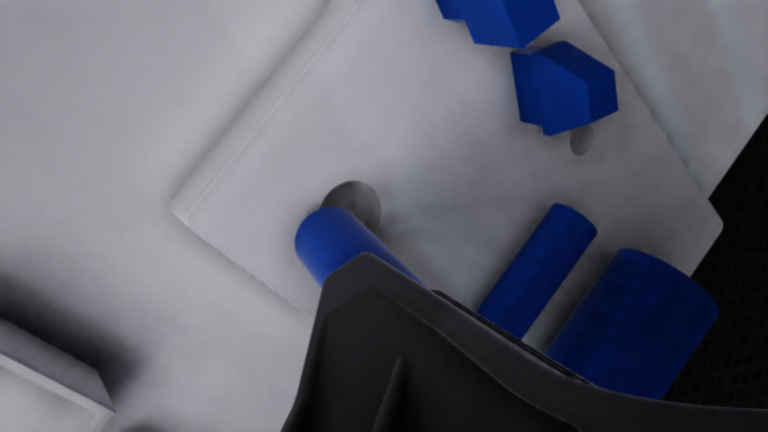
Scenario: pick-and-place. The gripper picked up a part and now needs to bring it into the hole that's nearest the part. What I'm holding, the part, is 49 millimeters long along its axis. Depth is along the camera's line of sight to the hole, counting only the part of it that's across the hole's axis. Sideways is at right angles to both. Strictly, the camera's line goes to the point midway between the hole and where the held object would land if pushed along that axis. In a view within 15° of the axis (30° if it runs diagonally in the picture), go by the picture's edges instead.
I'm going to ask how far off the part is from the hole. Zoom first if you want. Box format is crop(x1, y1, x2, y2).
crop(190, 110, 410, 330)
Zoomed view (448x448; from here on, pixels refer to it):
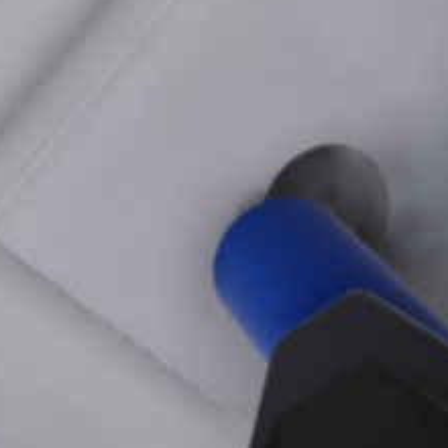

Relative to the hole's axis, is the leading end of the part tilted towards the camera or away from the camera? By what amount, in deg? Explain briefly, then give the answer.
If it were straight, the part would be seen about 32° from end-on
It's seen about 30° from end-on
Its rear end leans 32 - 30 = 2° towards the camera, so its leading end points away from the camera
Answer: away, 2 degrees

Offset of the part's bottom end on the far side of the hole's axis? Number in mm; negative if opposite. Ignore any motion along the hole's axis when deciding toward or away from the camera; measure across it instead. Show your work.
Leading end at (280, 261), hole at (327, 216)
Gap along the axis ≈ 3.7 mm
Pushed straight in, it lands at (265, 252)
Its miss has a component of 35.0 px towards the camera
Scale that way ≈ 7.48 px/mm
Offset = 35.0 / 7.48 = 4.7 mm
Answer: -4.7

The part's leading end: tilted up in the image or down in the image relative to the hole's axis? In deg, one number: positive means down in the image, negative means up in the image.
-8

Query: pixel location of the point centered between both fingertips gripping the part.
(390, 352)

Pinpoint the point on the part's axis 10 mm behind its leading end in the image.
(311, 297)

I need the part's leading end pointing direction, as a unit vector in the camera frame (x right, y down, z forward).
[-0.39, -0.35, 0.85]

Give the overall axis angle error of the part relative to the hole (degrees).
9 degrees
